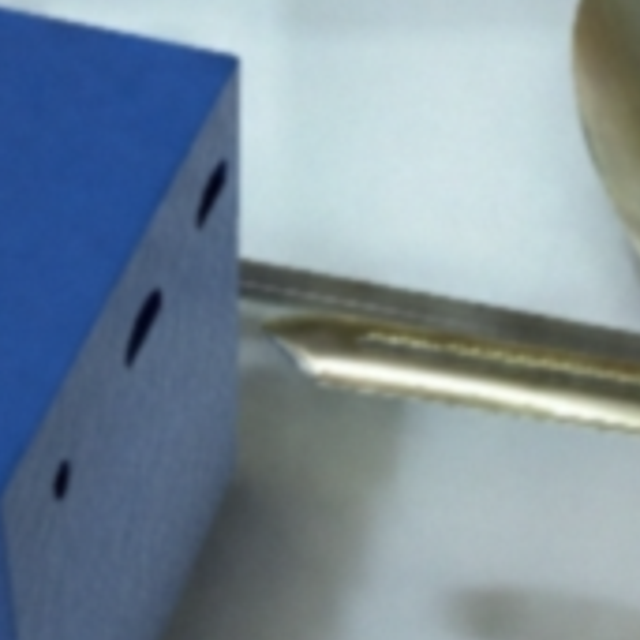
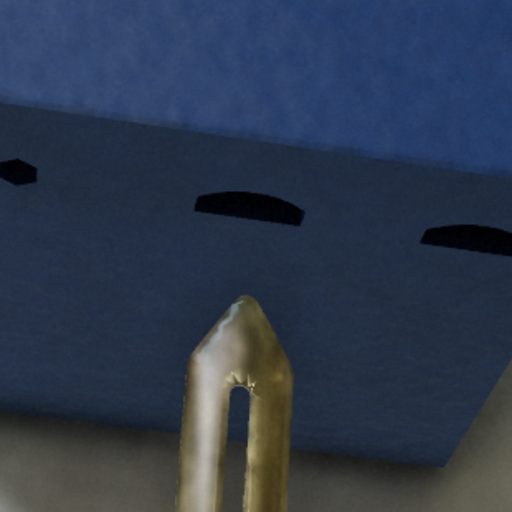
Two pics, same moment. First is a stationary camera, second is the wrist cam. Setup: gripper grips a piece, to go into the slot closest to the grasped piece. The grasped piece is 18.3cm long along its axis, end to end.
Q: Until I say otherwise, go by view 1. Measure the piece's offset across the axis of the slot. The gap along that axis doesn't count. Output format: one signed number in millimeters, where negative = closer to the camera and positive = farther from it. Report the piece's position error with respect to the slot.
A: -1.9
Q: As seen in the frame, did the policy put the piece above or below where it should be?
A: Above
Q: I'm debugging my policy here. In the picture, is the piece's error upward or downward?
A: Upward
